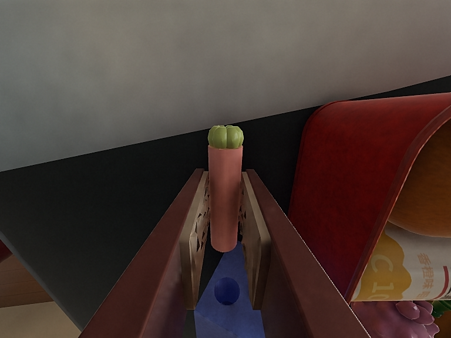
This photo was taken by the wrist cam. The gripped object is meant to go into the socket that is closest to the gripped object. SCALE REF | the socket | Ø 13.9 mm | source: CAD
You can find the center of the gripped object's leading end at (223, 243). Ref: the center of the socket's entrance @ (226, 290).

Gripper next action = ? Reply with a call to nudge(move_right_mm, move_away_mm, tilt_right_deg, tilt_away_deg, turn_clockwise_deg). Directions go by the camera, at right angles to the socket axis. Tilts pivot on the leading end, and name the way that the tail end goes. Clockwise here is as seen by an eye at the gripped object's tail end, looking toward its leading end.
nudge(1.7, -1.9, -1, 0, 0)
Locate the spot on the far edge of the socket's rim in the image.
(226, 277)
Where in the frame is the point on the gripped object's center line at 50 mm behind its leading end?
(225, 140)
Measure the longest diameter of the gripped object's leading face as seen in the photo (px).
26 px
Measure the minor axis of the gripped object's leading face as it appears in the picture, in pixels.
21 px
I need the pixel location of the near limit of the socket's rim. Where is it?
(227, 305)
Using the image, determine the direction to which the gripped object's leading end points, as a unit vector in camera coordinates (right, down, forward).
[-0.02, 0.94, 0.34]
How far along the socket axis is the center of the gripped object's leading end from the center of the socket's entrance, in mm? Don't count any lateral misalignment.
31.0 mm
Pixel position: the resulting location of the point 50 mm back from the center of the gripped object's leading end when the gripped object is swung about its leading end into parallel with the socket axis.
(223, 140)
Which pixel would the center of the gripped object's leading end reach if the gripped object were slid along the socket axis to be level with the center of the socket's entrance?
(223, 286)
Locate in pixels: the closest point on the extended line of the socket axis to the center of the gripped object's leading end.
(227, 246)
